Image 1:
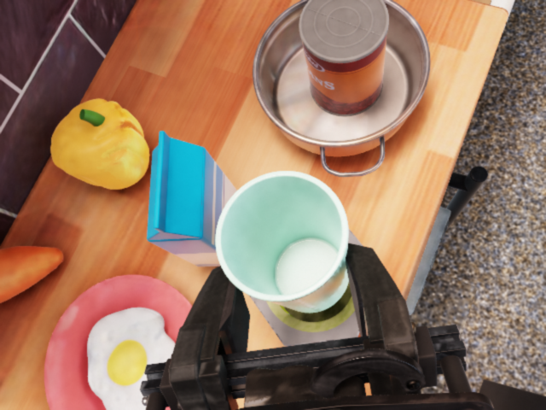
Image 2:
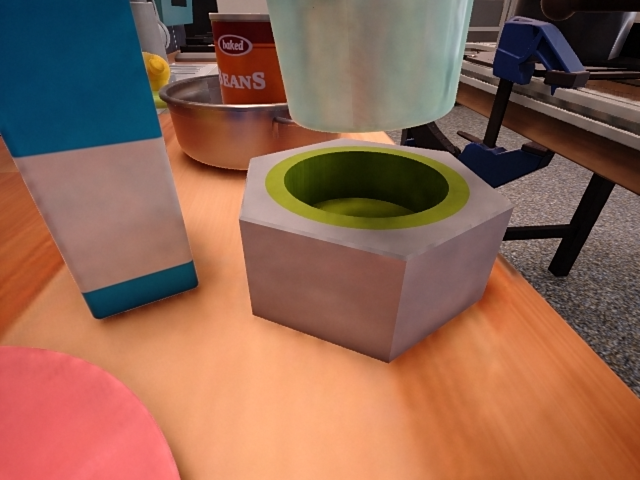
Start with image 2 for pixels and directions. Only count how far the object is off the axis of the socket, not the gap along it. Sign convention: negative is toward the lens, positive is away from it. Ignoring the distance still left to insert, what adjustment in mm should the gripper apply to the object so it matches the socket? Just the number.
-0.8
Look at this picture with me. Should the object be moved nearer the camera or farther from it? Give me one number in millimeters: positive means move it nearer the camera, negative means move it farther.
+0.8 mm
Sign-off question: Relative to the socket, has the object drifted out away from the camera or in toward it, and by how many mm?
Out away from the camera, 0.8 mm
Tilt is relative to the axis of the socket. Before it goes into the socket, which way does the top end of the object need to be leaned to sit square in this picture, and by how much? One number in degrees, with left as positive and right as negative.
-6°
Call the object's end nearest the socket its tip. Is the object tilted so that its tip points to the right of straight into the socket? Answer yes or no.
yes
